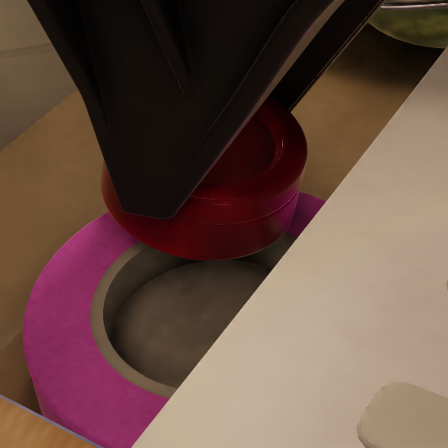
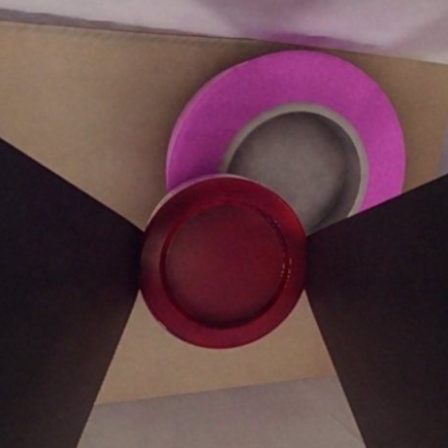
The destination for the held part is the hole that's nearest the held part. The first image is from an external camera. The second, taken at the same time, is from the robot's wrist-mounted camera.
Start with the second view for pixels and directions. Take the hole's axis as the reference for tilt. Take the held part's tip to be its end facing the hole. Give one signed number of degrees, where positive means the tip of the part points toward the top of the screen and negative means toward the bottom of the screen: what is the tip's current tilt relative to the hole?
-12.9
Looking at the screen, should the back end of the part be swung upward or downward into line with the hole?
downward
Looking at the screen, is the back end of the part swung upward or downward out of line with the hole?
upward
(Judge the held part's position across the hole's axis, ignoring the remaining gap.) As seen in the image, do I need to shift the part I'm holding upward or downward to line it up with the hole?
upward
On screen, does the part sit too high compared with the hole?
No
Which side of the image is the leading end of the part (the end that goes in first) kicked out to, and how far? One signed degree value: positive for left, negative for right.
-2.6°
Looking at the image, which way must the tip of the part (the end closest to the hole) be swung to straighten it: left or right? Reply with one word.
left
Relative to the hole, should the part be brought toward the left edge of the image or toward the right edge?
It should be brought toward the right edge.
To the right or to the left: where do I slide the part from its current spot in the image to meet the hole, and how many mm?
To the right, 26 mm
